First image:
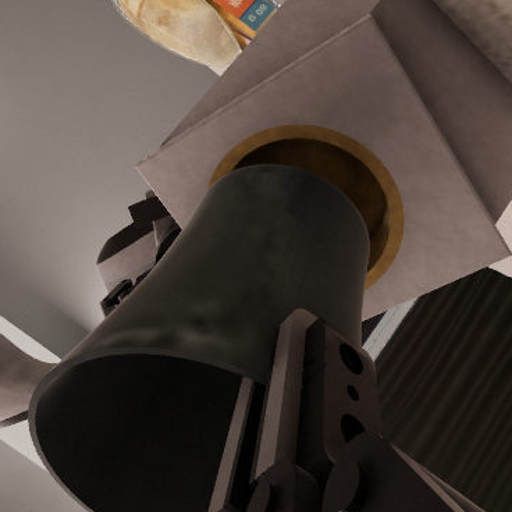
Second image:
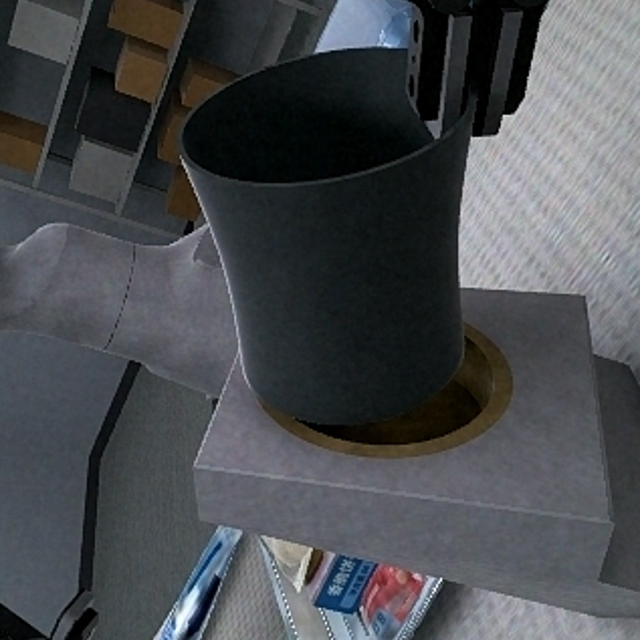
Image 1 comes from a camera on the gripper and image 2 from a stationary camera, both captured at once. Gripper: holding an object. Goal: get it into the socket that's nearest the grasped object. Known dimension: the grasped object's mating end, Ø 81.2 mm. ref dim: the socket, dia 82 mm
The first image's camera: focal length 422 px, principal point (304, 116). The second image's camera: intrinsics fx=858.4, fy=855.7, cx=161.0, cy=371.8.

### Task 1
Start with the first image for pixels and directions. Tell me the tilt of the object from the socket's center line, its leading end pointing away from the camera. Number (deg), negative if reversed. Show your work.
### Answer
Leading end at (280, 239)
50 mm back along its center line: (251, 330)
If it were straight, that would be at (256, 317)
The difference has a component of 15.2 px further from the camera
At about 2.32 px/mm, that's 15.2 / 2.32 = 6.6 mm
Its rear end leans asin(6.6 / 50) = 8° that way, so its leading end points nearer to the camera
=> -8

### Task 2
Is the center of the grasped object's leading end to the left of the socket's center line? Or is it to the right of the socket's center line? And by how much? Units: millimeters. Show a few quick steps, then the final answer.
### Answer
Leading end at (280, 239), socket at (301, 220)
Gap along the axis ≈ 8.1 mm
Pushed straight in, it lands at (283, 230)
Its miss has a component of 15.3 px to the left
Scale that way ≈ 2.1 px/mm
Offset = 15.3 / 2.1 = 7.3 mm
=> Left, 7.3 mm

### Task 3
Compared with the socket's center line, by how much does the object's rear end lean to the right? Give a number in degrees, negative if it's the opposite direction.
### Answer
-1

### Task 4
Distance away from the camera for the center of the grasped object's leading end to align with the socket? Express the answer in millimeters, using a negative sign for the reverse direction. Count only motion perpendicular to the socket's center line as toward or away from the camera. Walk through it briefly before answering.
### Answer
The first image: leading end at (280, 239), socket at (301, 220)
The second image: leading end at (350, 351), socket at (378, 371)
Let g be the gap along the axis, d the offset away from the first image's camera, and s the offset to the right in the first image
s ≈ -7.3 mm
In the first image it looks 10.5 mm out along the axis: 0.5 g + 0.86 d + 0.03 s = 10.5
In the second image it looks 6.9 mm out along the axis: 0.79 g - 0.38 d - 0.48 s = 6.9
Solving: g = 8.0 mm, d = 7.8 mm
=> -7.8
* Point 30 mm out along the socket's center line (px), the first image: (293, 257)
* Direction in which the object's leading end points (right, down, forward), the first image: [0.16, -0.38, 0.91]
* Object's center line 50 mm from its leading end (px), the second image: (335, 239)
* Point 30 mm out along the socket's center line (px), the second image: (381, 304)
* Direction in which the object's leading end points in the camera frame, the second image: [0.23, 0.74, 0.63]
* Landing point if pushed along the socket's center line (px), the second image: (349, 368)
